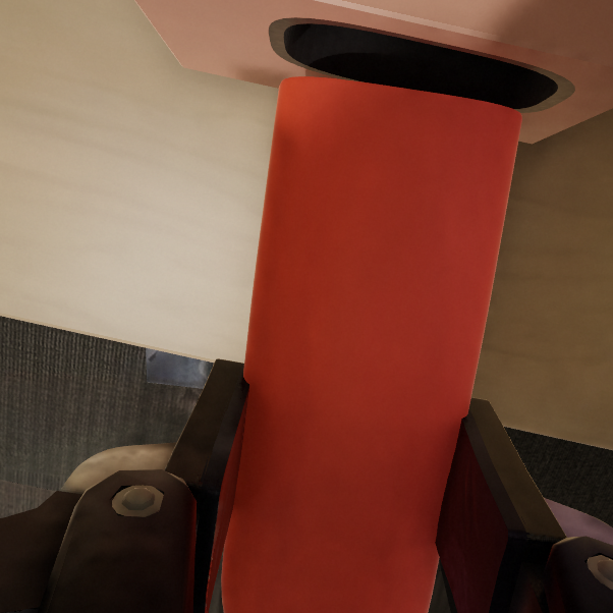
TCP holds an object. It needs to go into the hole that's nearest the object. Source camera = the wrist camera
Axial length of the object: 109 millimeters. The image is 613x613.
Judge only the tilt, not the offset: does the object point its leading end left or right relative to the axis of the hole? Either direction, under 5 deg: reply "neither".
neither
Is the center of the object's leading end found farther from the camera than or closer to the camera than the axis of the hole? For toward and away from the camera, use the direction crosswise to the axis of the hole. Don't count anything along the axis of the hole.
Farther
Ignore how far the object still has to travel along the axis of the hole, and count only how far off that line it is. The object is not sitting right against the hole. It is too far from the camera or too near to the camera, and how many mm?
Too far from the camera, by 3.9 mm.
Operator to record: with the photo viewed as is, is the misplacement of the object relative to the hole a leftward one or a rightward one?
Leftward
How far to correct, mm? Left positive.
-1.6 mm
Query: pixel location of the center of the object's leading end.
(397, 105)
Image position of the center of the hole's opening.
(415, 70)
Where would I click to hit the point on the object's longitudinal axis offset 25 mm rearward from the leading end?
(375, 250)
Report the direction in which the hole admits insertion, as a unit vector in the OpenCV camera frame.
[0.21, -0.97, -0.09]
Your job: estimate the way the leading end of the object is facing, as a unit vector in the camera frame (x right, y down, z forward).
[0.14, -0.99, -0.09]
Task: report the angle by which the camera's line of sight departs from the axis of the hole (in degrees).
71
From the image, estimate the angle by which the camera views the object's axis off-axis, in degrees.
75
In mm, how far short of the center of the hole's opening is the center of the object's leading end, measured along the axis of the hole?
4.7 mm
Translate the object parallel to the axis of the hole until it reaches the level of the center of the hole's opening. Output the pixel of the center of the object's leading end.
(404, 77)
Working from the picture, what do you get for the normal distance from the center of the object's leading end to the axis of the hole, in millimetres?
4.2
